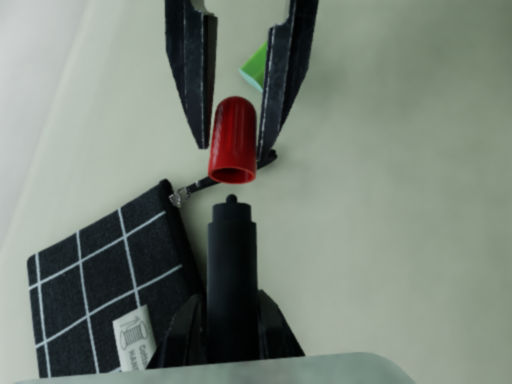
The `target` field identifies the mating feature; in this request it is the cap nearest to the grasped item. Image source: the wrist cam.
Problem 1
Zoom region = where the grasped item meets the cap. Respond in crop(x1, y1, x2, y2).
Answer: crop(100, 120, 320, 340)
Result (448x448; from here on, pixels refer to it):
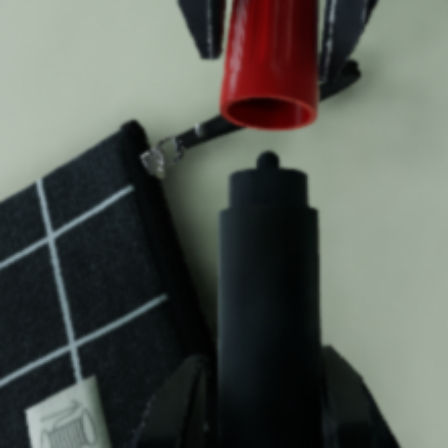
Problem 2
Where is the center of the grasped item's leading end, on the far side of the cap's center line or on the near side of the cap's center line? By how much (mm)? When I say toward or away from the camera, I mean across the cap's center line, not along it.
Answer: 0.1 mm to the far side
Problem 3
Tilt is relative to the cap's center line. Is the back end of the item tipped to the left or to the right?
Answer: right
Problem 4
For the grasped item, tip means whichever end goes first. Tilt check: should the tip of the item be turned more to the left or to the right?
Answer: right
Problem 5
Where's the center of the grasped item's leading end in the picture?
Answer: (267, 151)
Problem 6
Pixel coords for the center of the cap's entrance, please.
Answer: (268, 113)
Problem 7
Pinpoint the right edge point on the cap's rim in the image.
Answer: (310, 116)
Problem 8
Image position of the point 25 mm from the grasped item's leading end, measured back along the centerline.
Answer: (269, 281)
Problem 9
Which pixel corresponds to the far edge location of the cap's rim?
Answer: (267, 128)
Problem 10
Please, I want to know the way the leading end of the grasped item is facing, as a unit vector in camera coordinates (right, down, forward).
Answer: [-0.03, -0.96, 0.27]
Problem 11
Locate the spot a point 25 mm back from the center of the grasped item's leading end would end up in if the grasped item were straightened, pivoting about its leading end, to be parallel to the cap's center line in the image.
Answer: (259, 280)
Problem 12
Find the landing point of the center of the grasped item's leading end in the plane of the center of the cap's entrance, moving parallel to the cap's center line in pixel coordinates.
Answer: (270, 114)
